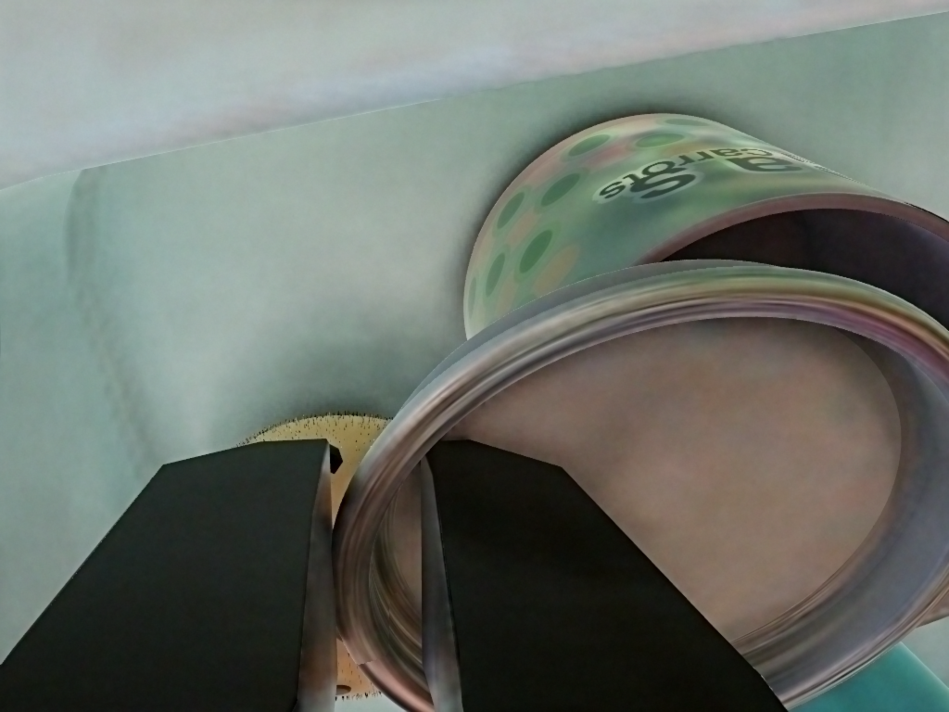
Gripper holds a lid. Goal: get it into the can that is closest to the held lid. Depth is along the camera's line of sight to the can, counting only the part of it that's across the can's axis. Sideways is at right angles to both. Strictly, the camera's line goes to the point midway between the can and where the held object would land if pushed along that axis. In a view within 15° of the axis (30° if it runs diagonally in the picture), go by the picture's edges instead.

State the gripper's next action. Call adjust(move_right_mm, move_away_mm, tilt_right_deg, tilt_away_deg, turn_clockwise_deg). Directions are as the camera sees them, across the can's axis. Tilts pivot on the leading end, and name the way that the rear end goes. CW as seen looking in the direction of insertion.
adjust(14.8, 11.9, 6, -10, 0)
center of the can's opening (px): (780, 459)
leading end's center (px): (644, 502)
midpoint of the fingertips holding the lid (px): (379, 558)
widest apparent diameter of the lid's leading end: 573 px
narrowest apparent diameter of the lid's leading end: 391 px
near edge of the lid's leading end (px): (490, 321)
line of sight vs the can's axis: 39.6 degrees
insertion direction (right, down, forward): [-0.11, -0.40, 0.91]
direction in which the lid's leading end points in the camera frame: [-0.12, -0.58, 0.80]
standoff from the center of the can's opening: 8.8 mm
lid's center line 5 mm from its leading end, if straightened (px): (659, 530)
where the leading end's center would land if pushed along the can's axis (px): (622, 460)
